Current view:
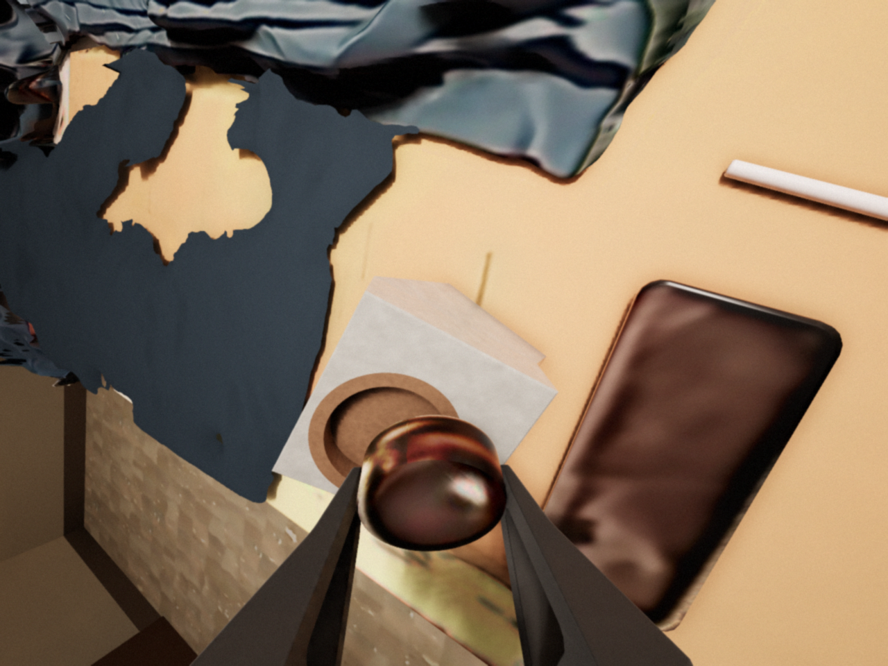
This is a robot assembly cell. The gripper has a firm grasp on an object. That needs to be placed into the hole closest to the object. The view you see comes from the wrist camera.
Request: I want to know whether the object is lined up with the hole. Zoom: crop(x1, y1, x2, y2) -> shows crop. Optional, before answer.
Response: crop(260, 250, 650, 640)
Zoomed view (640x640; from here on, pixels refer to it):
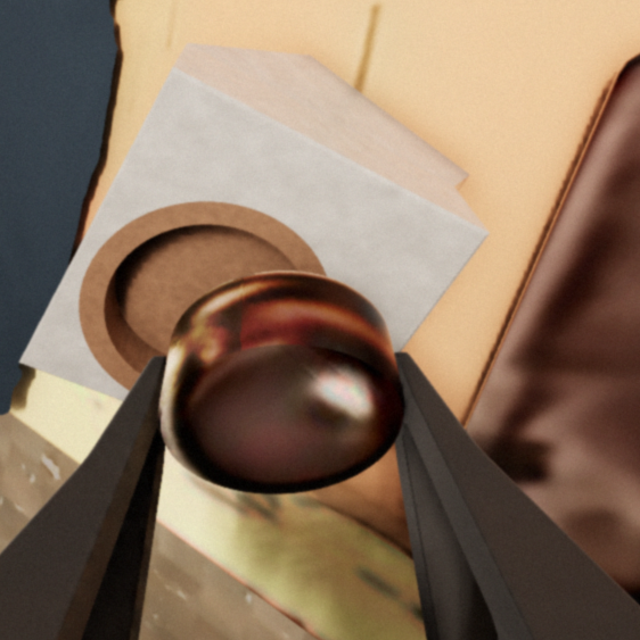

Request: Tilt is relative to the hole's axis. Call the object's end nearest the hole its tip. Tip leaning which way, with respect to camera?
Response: Toward the camera.

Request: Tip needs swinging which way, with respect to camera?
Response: Away from the camera.

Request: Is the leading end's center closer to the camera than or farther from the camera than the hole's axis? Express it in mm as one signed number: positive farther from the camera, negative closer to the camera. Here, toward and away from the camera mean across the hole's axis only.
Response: -1.5

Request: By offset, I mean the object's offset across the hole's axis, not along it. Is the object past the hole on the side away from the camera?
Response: No

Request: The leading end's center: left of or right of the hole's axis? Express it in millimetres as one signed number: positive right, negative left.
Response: +19.1

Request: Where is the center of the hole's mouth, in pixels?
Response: [207, 314]

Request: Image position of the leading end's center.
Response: [281, 351]

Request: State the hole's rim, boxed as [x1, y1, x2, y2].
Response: [104, 224, 308, 393]

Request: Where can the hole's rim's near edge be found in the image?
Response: [208, 224]

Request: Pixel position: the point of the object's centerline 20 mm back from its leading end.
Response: [283, 427]

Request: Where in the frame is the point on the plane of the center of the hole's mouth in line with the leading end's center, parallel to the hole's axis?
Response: [278, 310]

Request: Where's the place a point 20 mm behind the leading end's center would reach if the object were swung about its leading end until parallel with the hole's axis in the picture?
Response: [284, 415]
